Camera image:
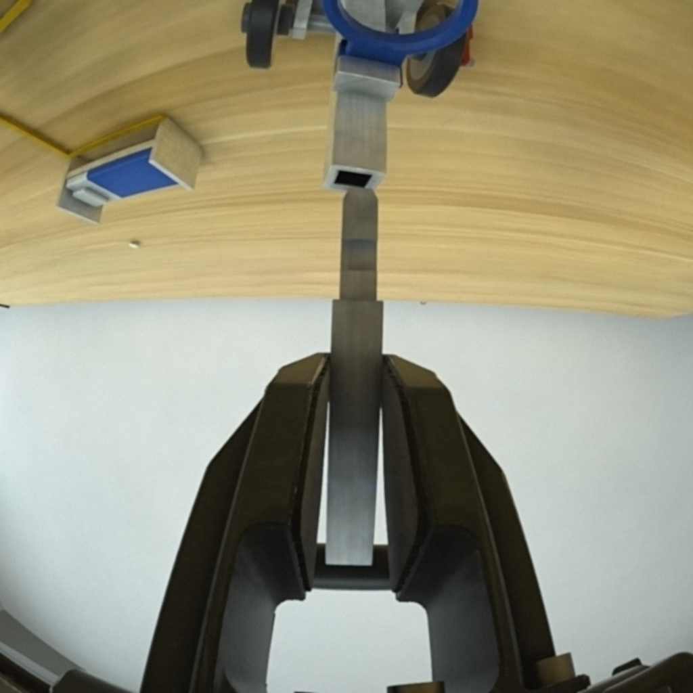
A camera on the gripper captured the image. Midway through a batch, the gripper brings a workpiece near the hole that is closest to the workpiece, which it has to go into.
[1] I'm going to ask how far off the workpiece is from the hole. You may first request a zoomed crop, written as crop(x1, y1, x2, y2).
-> crop(280, 130, 460, 310)
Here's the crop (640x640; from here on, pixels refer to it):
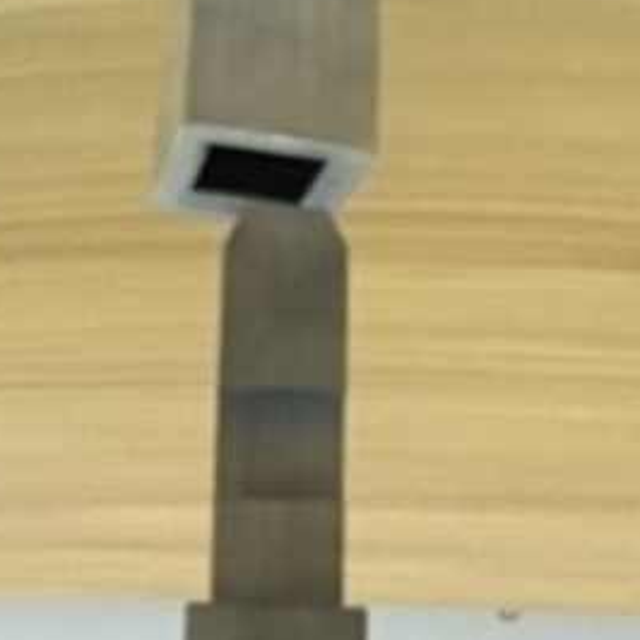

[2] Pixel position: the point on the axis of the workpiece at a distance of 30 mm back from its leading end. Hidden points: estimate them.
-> [274, 612]

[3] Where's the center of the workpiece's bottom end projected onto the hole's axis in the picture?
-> [255, 239]

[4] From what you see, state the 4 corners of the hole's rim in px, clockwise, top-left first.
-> [207, 144], [340, 165], [303, 219], [182, 203]

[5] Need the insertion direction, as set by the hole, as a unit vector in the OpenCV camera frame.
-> [0.04, -1.00, 0.03]

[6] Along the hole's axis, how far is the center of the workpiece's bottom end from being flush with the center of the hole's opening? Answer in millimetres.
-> 5.0 mm

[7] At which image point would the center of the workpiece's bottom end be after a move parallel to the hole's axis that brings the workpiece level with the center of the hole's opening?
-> [286, 166]

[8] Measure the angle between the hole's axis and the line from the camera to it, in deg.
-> 62°

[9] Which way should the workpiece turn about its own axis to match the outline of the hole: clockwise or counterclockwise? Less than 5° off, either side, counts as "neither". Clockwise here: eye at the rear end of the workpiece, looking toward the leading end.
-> Clockwise

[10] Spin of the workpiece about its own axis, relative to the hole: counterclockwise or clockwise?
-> Counterclockwise

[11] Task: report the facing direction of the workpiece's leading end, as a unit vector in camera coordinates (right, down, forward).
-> [0.03, -1.00, 0.03]

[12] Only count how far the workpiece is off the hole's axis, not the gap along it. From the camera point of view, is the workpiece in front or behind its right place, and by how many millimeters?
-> In front, 3.2 mm

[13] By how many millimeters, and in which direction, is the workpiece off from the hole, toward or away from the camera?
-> 3.2 mm toward the camera

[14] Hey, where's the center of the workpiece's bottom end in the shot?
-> [284, 222]

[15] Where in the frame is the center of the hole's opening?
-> [258, 184]

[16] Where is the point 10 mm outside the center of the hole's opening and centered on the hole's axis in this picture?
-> [253, 297]

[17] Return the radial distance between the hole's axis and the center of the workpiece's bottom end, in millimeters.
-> 3.8 mm
